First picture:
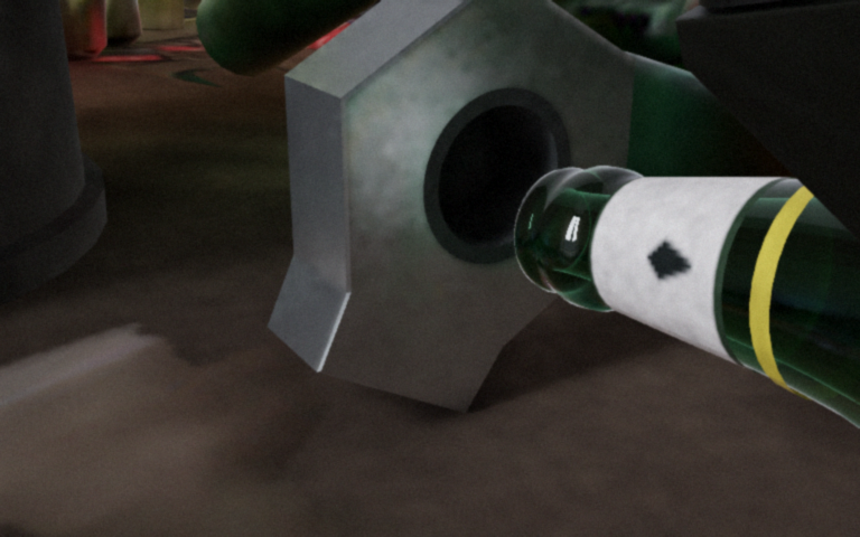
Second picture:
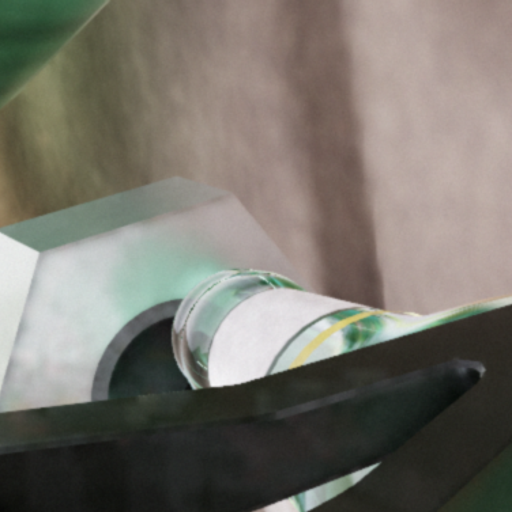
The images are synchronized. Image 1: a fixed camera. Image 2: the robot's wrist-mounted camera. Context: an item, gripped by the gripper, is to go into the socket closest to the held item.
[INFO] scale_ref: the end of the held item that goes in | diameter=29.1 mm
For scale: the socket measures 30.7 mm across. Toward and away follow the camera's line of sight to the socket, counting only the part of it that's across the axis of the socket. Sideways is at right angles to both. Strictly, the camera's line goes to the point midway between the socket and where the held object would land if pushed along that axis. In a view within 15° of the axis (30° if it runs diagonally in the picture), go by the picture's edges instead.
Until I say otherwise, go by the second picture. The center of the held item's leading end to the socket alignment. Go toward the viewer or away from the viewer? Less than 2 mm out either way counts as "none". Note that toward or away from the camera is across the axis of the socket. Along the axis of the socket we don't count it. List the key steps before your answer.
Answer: The second picture: leading end at (230, 329), socket at (177, 386)
The first picture: leading end at (557, 228), socket at (500, 178)
Let g be the gap along the axis, d the offset away from the second picture's camera, and s the offset downward in the second picture
s ≈ -15.5 mm
In the second picture it looks 2.9 mm out along the axis: 0.54 g + 0.84 d + 0.05 s = 2.9
In the first picture it looks 15.4 mm out along the axis: 0.64 g - 0.24 d - 0.73 s = 15.4
Solving: g = 6.5 mm, d = 0.2 mm
Final answer: none
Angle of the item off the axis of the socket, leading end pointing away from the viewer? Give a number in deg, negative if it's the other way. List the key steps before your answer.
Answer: Leading end at (230, 329)
20 mm back along its center line: (268, 354)
If it were straight, that would be at (283, 355)
The difference has a component of 12.2 px toward the viewer
At about 4.23 px/mm, that's 12.2 / 4.23 = 2.9 mm
Its back end leans asin(2.9 / 20) = 8° that way, so its leading end points away from the viewer
Final answer: 8
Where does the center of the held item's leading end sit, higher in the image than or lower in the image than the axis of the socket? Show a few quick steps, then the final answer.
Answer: Leading end at (230, 329), socket at (177, 386)
Gap along the axis ≈ 6.5 mm
Pushed straight in, it lands at (215, 322)
Its miss has a component of 74.9 px toward the top of the picture
Scale that way ≈ 4.82 px/mm
Offset = 74.9 / 4.82 = 15.5 mm
Final answer: Higher
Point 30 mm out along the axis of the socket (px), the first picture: (596, 219)
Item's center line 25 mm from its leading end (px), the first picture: (645, 247)
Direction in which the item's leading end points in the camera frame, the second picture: [-0.48, -0.20, 0.85]
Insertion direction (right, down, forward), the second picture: [-0.61, -0.22, 0.76]
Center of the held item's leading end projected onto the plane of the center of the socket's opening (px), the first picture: (538, 220)
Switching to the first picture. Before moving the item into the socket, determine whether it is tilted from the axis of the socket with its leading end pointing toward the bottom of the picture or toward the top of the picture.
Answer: Down
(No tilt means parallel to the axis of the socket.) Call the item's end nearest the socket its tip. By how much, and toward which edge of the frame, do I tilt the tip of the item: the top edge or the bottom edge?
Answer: 9° toward the top edge
